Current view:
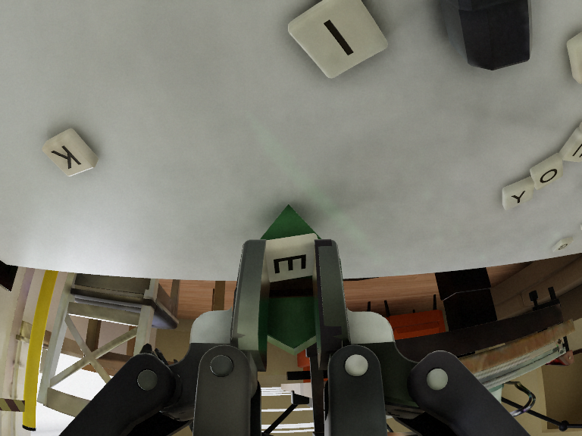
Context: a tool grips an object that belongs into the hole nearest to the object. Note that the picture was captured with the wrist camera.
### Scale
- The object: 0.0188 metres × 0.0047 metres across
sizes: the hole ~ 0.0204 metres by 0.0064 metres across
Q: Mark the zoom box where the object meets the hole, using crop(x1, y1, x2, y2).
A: crop(230, 240, 330, 340)
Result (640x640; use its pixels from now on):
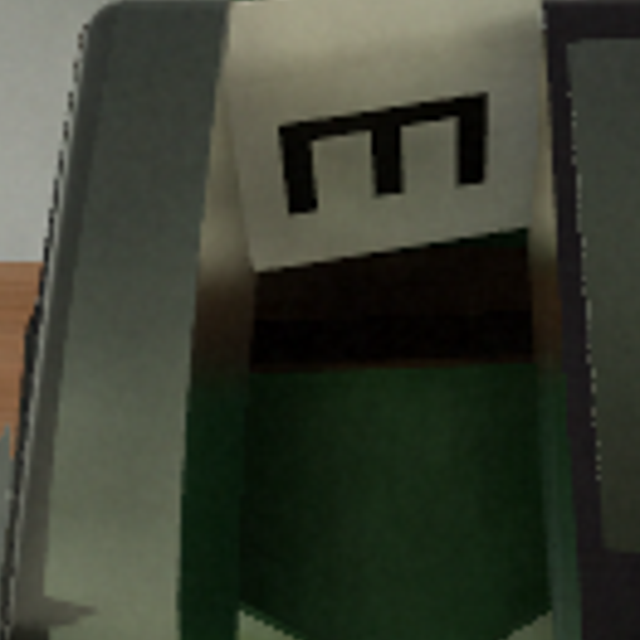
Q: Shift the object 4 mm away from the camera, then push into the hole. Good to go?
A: No. That move goes the wrong way. Swing the object's back end 14° toward the camera, pivoting on its leading end. Twist it 9° clockwise, as seen from its back end. Shift the object 4 mm toward the camera. Then push it straight in.
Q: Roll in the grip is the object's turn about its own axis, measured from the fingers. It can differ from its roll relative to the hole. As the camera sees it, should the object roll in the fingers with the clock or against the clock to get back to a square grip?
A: with the clock
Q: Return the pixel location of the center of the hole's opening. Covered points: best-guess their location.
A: (394, 309)
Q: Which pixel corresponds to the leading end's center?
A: (395, 222)
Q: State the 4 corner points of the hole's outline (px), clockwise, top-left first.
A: (219, 264), (565, 250), (572, 352), (219, 366)
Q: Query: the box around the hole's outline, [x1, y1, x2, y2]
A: [219, 250, 572, 366]
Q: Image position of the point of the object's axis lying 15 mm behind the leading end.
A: (387, 57)
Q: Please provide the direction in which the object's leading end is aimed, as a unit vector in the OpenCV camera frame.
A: [0.03, 0.72, 0.69]
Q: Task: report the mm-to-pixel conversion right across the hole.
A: 17.2
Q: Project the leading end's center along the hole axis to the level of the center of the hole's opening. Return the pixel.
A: (396, 238)
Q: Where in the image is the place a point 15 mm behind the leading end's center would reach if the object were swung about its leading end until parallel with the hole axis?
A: (389, 118)
